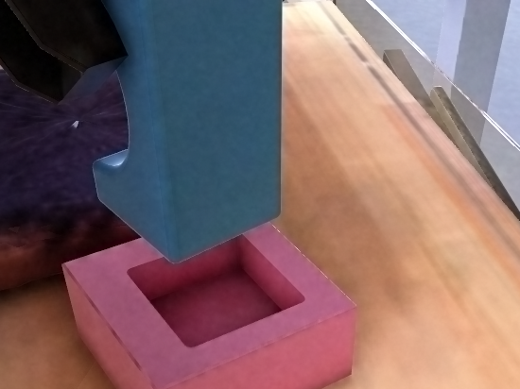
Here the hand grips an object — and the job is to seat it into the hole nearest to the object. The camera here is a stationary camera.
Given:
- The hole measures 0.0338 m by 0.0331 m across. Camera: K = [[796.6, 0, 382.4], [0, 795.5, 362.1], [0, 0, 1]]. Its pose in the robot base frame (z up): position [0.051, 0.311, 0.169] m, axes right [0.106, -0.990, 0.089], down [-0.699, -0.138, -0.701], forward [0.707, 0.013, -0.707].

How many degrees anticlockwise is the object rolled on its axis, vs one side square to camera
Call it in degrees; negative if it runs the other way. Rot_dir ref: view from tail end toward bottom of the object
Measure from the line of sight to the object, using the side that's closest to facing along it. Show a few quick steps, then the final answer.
Across its bottom, its midline runs from (133, 233) to (242, 187)
Square to the camera, that would run from (122, 212) to (255, 206)
So it's rolled about 32° anticlockwise
So: 32

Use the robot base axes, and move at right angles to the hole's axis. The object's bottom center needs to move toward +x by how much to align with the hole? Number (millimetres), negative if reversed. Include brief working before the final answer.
Move to the right ≈ 4.3 mm, along [0.31, -0.95, 0.00]
Move away from the viewer ≈ 2.0 mm, along [0.95, 0.31, 0.00]
x: 4.3 × 0.31 + 2.0 × 0.95 = 3.2 mm
So: 3.2

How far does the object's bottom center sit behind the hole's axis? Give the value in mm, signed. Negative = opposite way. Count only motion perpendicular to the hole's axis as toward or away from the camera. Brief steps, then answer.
Bottom at (190, 209), hole at (215, 285)
Gap along the axis ≈ 24.3 mm
Pushed straight in, it lands at (198, 291)
Its miss has a component of 5.1 px toward the viewer
Scale that way ≈ 2.58 px/mm
Offset = 5.1 / 2.58 = 2.0 mm
So: -2.0

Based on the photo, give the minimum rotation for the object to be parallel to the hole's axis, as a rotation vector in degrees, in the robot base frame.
[-1, 1, 0]

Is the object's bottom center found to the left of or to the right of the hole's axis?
left

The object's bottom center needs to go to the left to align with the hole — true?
no

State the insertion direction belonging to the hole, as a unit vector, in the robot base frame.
[0.00, 0.00, -1.00]

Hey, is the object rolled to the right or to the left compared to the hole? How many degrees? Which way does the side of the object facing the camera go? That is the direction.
right, 7°

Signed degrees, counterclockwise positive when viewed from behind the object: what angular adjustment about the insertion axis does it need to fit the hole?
-7

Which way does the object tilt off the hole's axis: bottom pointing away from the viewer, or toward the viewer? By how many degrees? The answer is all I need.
away, 1°

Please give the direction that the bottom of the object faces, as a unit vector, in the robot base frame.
[0.01, 0.01, -1.00]
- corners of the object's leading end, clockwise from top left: (96, 201), (204, 159), (283, 218), (173, 268)
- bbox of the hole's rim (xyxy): [124, 230, 308, 349]
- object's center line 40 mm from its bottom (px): (174, 37)
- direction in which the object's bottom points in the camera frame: [-0.10, 0.69, 0.72]
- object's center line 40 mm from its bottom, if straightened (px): (173, 35)
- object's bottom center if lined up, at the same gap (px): (209, 203)
